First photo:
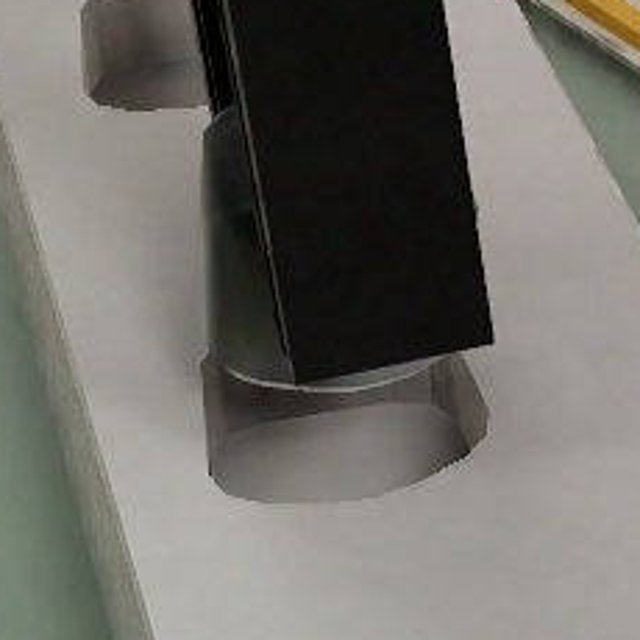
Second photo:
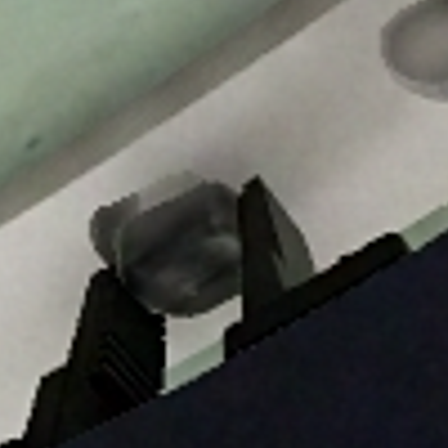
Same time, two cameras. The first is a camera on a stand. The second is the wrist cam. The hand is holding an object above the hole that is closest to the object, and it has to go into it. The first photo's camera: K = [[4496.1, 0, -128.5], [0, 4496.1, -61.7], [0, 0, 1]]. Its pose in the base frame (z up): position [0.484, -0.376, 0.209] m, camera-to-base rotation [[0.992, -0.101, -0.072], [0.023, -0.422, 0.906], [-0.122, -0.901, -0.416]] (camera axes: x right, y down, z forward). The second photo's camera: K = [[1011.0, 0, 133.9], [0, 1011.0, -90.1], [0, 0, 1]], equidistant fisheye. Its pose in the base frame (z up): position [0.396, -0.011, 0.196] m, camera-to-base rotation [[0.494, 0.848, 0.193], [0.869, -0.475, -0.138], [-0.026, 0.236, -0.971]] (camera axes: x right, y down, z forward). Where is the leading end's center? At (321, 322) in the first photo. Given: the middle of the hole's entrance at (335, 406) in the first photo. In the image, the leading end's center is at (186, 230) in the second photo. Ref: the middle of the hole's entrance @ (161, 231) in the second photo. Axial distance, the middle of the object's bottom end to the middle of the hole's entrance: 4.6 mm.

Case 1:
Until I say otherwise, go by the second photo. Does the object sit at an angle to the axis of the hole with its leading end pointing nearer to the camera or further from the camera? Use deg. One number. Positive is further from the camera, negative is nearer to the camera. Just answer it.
-6
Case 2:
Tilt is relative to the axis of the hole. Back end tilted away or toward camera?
away
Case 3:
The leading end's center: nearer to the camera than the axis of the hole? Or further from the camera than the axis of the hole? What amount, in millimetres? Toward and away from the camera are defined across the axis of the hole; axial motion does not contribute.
2.9 mm nearer
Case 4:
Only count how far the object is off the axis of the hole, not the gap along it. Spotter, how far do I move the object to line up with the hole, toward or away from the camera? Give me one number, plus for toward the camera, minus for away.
-2.9 mm
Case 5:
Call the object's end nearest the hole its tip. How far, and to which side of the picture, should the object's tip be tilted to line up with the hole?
5° to the right
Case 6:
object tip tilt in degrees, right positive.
-5
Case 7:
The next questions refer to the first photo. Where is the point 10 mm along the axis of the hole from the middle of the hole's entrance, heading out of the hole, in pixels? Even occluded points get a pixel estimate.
(325, 298)
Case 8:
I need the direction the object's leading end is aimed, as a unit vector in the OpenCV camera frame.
[-0.02, 0.92, 0.40]
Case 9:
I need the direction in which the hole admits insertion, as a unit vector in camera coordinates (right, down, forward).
[0.12, 0.90, 0.42]
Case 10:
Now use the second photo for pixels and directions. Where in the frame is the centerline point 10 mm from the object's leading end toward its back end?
(192, 262)
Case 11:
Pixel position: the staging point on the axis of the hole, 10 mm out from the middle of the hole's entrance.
(161, 258)
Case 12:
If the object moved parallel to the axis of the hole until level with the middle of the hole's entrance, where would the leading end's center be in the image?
(185, 218)
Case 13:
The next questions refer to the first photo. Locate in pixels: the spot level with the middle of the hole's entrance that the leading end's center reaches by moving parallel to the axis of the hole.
(326, 371)
